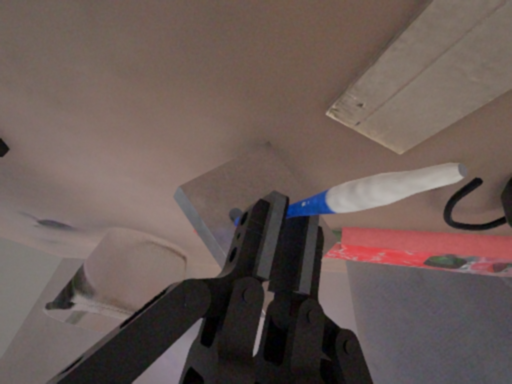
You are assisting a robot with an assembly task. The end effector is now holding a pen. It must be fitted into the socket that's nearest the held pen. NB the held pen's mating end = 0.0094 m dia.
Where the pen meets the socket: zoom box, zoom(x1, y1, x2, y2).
zoom(160, 190, 260, 290)
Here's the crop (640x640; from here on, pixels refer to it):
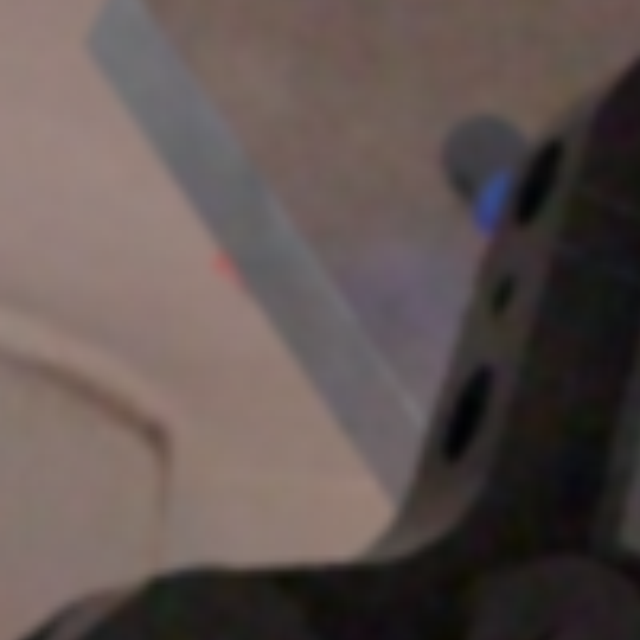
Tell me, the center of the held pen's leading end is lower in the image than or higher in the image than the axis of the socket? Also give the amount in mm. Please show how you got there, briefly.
Leading end at (478, 218), socket at (489, 163)
Gap along the axis ≈ 3.2 mm
Pushed straight in, it lands at (468, 225)
Its miss has a component of 64.6 px down in the image
Scale that way ≈ 8.19 px/mm
Offset = 64.6 / 8.19 = 7.9 mm
So: Lower, 7.9 mm
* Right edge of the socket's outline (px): (535, 170)
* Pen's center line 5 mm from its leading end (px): (492, 215)
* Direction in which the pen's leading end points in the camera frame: [-0.39, 0.18, 0.90]
